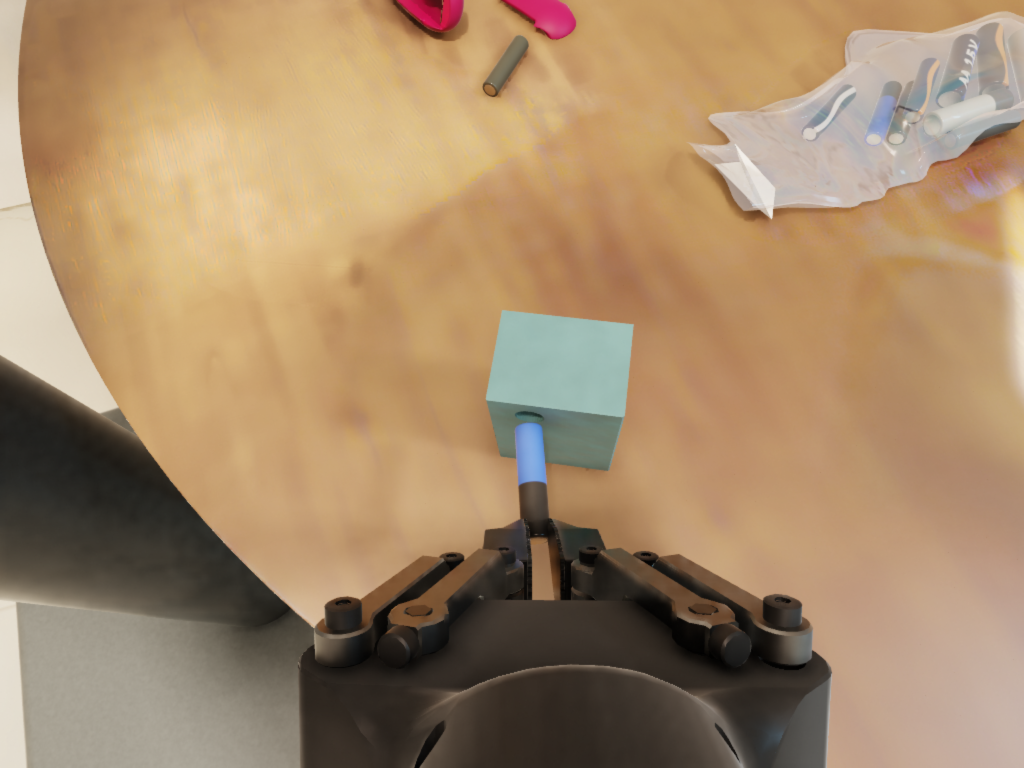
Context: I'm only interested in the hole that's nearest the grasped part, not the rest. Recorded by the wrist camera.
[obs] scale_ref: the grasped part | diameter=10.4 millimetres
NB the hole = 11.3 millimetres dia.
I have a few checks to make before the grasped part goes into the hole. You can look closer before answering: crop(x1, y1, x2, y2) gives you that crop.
crop(440, 380, 600, 540)
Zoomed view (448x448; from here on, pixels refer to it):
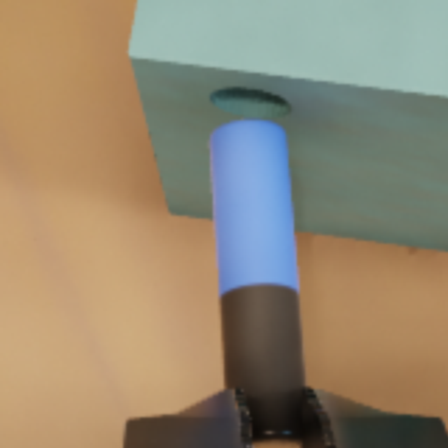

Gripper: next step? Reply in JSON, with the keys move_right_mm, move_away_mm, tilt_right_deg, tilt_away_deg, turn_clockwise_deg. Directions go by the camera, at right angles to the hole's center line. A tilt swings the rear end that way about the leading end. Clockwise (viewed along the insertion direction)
{"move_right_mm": 0.0, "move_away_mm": -0.3, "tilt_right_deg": -12, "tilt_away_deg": 7, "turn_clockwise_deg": 0}
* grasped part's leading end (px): (246, 127)
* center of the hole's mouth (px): (250, 103)
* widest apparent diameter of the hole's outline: 83 px
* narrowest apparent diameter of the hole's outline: 28 px
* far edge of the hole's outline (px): (248, 117)
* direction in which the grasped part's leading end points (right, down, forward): [-0.05, -0.87, 0.49]
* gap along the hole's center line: 3.5 mm
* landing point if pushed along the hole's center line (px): (250, 104)
